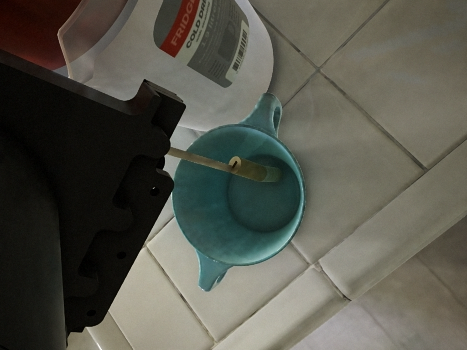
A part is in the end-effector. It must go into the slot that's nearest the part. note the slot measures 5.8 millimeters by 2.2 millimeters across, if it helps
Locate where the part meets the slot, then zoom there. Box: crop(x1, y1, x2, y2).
crop(160, 130, 260, 230)
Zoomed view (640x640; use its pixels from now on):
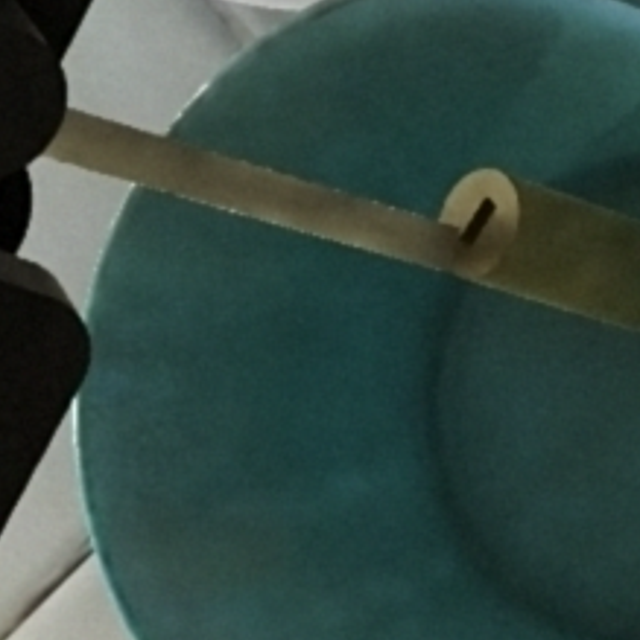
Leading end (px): (450, 249)
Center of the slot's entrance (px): (477, 223)
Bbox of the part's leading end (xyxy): [439, 225, 460, 272]
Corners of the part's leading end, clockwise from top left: (452, 225), (460, 228), (447, 272), (439, 270)
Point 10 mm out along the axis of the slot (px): (408, 200)
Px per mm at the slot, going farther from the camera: 6.6
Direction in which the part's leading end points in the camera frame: [0.67, 0.19, 0.72]
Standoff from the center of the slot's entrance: 0.1 mm
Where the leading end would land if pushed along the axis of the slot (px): (450, 249)

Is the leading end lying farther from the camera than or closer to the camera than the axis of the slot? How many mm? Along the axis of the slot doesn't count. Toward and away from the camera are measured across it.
2.7 mm farther

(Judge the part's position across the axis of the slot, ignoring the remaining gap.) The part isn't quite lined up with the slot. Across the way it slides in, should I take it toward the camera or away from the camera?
toward

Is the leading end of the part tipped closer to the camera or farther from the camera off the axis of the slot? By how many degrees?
2 deg farther

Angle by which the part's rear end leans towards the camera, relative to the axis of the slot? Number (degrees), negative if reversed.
2

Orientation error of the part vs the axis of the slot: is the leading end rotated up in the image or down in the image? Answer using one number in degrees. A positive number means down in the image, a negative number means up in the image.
-1

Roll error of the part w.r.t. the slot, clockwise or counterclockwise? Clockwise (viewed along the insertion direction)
Counterclockwise

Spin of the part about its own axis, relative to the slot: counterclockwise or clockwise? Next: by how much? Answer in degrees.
22 deg counterclockwise
